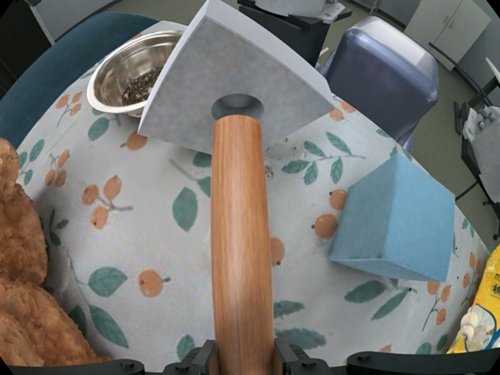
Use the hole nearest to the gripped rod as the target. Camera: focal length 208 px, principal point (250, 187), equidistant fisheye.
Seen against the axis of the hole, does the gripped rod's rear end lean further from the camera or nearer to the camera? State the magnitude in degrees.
further, 4 degrees

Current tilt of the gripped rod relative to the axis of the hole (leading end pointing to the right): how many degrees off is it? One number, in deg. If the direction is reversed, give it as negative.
1

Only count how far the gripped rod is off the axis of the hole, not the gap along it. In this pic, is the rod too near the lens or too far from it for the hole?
Too near

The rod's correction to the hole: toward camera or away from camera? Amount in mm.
Away from camera, 1.8 mm.

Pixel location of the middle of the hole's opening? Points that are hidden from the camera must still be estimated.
(237, 111)

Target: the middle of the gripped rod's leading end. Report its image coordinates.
(237, 127)

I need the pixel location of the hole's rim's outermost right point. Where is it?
(264, 111)

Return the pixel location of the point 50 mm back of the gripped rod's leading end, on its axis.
(239, 223)

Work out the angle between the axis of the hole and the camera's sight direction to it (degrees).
50 degrees

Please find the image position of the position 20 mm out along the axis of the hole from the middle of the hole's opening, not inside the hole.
(238, 140)

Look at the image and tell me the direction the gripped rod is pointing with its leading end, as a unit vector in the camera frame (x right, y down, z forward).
[-0.04, -0.97, 0.26]

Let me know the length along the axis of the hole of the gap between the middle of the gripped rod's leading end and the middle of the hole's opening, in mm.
13.1 mm

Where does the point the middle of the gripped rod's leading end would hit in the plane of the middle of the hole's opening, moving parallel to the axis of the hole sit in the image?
(236, 109)
